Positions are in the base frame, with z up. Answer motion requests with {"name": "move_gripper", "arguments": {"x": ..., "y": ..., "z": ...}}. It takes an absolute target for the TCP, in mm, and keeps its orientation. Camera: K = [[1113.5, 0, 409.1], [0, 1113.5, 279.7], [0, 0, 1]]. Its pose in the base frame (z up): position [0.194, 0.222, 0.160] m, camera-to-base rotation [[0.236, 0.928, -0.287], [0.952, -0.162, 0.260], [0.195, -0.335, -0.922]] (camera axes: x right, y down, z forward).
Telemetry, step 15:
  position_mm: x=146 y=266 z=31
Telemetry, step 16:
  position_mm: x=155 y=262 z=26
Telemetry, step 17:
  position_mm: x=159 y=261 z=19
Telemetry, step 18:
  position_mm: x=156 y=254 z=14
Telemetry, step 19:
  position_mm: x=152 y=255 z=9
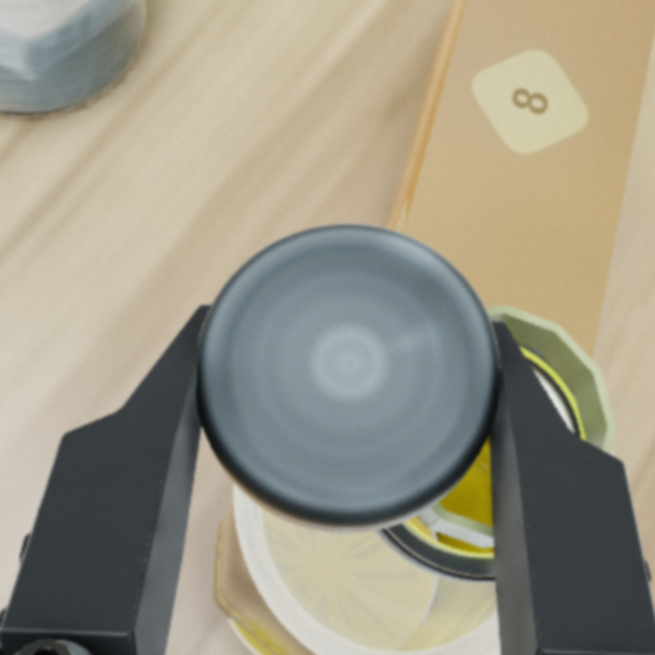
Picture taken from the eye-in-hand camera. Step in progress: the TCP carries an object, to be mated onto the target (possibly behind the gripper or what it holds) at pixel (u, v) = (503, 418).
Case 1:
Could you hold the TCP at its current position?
{"name": "move_gripper", "arguments": {"x": 152, "y": 255, "z": 9}}

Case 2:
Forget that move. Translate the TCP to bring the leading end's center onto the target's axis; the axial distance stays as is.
{"name": "move_gripper", "arguments": {"x": 160, "y": 278, "z": 9}}
